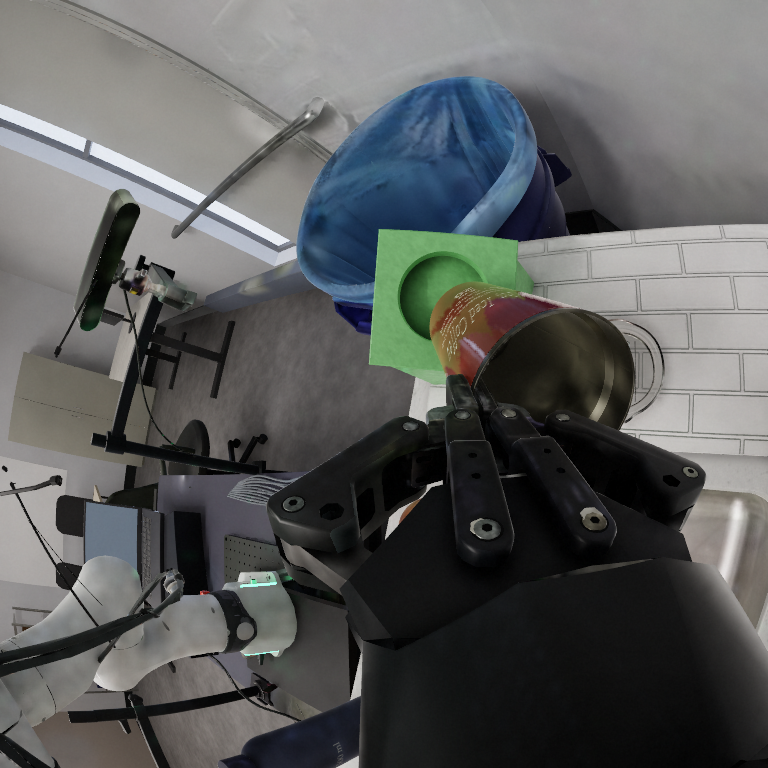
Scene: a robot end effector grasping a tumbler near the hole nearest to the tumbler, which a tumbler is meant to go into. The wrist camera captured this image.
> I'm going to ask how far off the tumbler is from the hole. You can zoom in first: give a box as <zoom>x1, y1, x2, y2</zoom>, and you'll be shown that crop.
<zoom>330, 220, 590, 480</zoom>
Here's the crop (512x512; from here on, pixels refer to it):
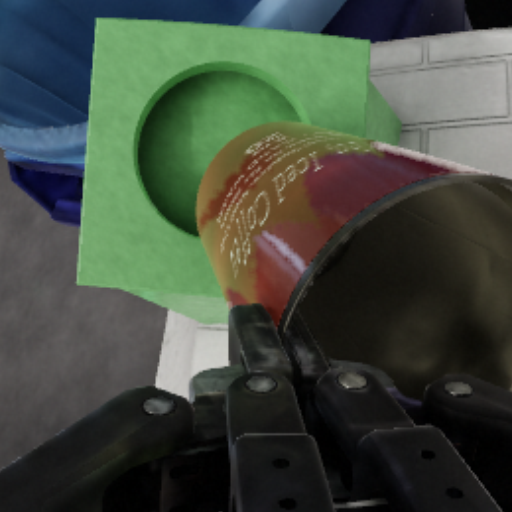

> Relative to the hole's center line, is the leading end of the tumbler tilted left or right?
Left

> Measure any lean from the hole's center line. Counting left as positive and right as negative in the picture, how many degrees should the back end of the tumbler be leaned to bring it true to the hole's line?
11°

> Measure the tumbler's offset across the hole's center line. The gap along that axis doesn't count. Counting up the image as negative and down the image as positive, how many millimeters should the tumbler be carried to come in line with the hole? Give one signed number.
-23 mm

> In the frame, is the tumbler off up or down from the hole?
down

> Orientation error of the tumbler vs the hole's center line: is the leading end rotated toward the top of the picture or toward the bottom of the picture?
Up

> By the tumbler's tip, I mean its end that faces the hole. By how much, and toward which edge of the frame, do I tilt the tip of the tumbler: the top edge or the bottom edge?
14° toward the bottom edge
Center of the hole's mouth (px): (224, 151)
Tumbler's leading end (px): (280, 207)
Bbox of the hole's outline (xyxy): [133, 61, 316, 243]
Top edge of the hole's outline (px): (224, 61)
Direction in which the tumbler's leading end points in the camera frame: [-0.07, -0.39, 0.92]

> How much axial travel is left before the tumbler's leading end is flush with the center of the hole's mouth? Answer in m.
Hard to tell from nearly end-on: roughly 0.011 to 0.043 m. A look from the side would settle it.
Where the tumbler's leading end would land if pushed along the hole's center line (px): (277, 207)
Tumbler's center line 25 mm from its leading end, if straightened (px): (287, 207)
